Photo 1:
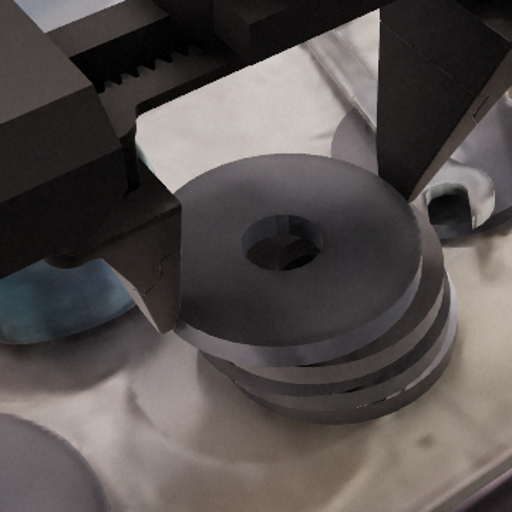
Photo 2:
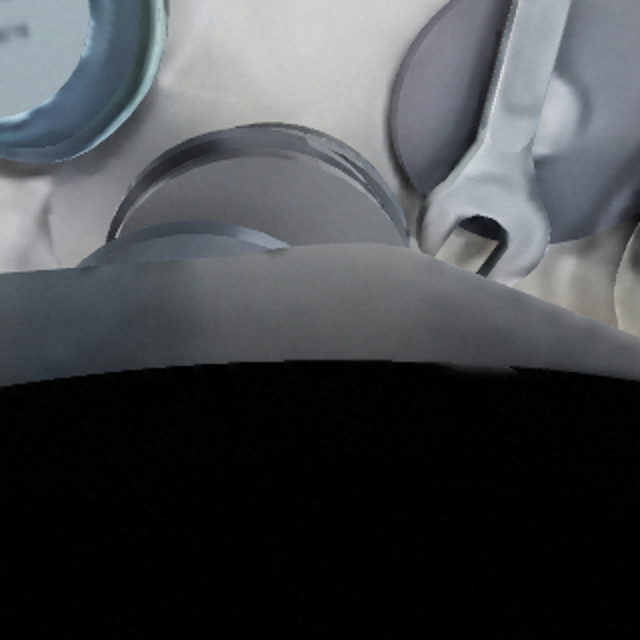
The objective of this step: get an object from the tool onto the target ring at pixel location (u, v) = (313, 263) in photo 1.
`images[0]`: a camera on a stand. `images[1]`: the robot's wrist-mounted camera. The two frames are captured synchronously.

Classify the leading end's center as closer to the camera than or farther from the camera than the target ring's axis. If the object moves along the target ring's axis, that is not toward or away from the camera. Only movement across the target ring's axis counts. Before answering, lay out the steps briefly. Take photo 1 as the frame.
Photo 1: leading end at (283, 262), target ring at (313, 263)
Photo 2: leading end at (196, 376), target ring at (255, 302)
Let g be the gap along the axis, d the offset away from photo 1's camera, and s the offset to the right in photo 1
s ≈ -8.5 mm
In photo 1 it looks 1.0 mm out along the axis: 0.67 g + 0.74 d + 0.01 s = 1.0
In photo 2 it looks 14.7 mm out along the axis: 0.51 g - 0.71 d + 0.49 s = 14.7
Solving: g = 17.3 mm, d = -14.2 mm
=> Closer
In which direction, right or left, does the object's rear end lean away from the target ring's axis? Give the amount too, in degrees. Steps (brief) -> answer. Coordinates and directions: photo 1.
Leading end at (283, 262)
10 mm back along its center line: (281, 235)
If it were straight, that would be at (280, 236)
The difference has a component of 1.0 px right
At about 3.79 px/mm, that's 1.0 / 3.79 = 0.3 mm
Its rear end leans asin(0.3 / 10) = 2° that way, so its leading end points left
=> 2 deg right
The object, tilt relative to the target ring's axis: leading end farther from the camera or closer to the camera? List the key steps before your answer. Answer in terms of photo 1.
Leading end at (283, 262)
10 mm back along its center line: (281, 235)
If it were straight, that would be at (280, 236)
The difference has a component of 1.6 px farther from the camera
At about 2.75 px/mm, that's 1.6 / 2.75 = 0.6 mm
Its rear end leans asin(0.6 / 10) = 3° that way, so its leading end points closer to the camera
=> Closer
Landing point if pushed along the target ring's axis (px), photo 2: (197, 331)
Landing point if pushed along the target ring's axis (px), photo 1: (287, 304)
